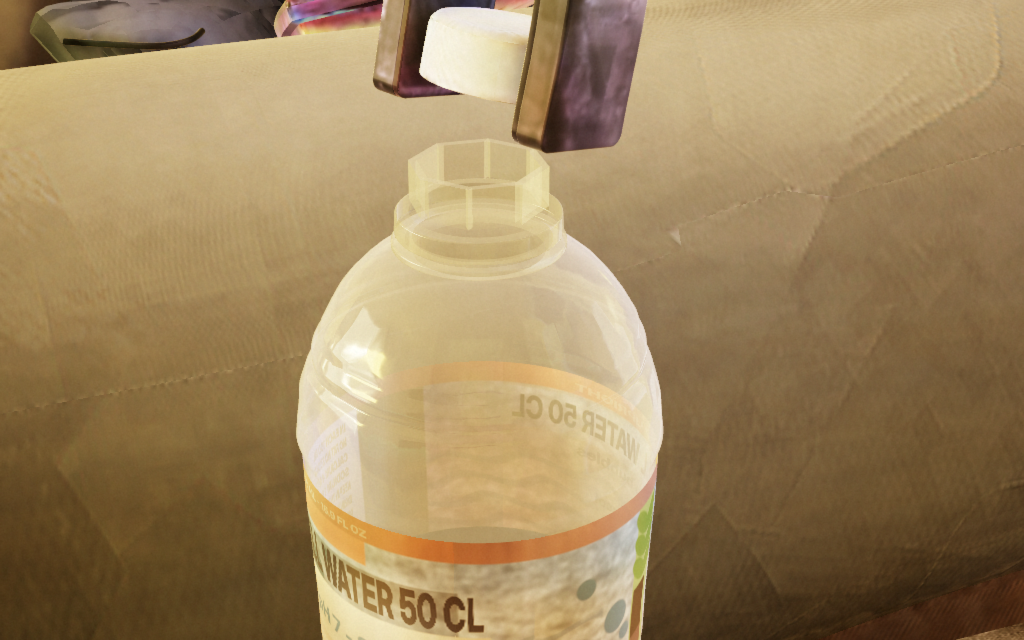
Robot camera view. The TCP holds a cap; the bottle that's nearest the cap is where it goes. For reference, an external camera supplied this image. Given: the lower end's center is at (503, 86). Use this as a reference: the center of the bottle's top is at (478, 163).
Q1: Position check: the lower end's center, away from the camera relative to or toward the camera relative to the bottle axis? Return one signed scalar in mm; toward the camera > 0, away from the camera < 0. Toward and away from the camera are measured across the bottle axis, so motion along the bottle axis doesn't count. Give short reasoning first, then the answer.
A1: Lower end at (503, 86), bottle at (478, 163)
Gap along the axis ≈ 9.6 mm
Pushed straight on, it lands at (503, 139)
Its miss has a component of 23.9 px away from the camera
Scale that way ≈ 2.1 px/mm
Offset = 23.9 / 2.1 = 11.4 mm
So: -11.4
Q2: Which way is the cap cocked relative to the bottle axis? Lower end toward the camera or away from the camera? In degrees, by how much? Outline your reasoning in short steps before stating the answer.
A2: If it were straight, the cap would be seen about 71° from end-on
It's seen about 79° from end-on
Its back end leans 79 - 71 = 8° away from the camera, so its lower end points toward the camera
So: Toward, 8 degrees
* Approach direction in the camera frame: [0.00, 0.89, 0.45]
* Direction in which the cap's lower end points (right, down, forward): [-0.17, 0.93, 0.31]
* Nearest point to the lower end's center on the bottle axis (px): (477, 108)
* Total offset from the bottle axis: 12.1 mm
